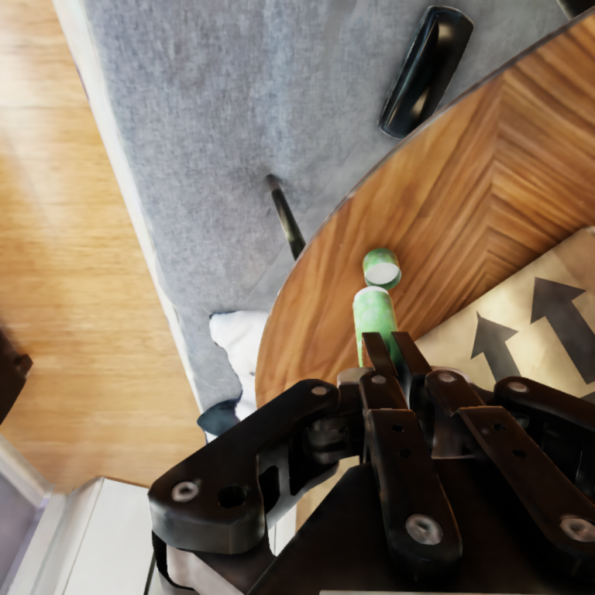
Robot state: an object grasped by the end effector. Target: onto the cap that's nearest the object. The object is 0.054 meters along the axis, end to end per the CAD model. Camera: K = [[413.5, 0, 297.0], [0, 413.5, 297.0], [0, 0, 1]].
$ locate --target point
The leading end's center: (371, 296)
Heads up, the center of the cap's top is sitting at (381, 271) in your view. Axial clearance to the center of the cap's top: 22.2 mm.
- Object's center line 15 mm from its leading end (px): (375, 321)
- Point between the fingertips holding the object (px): (381, 352)
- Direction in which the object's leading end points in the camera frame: [0.00, -0.74, 0.67]
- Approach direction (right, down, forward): [0.02, -0.65, 0.76]
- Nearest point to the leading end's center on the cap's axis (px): (388, 300)
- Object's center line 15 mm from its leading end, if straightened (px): (375, 318)
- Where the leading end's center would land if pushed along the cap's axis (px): (366, 268)

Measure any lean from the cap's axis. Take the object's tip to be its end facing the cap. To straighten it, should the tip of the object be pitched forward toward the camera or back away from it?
The tip should be pitched back away from the camera.

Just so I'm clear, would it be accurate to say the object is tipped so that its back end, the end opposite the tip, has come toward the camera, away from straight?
No

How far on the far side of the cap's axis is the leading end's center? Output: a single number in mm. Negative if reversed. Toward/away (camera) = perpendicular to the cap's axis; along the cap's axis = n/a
-4

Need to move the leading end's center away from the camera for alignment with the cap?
Yes
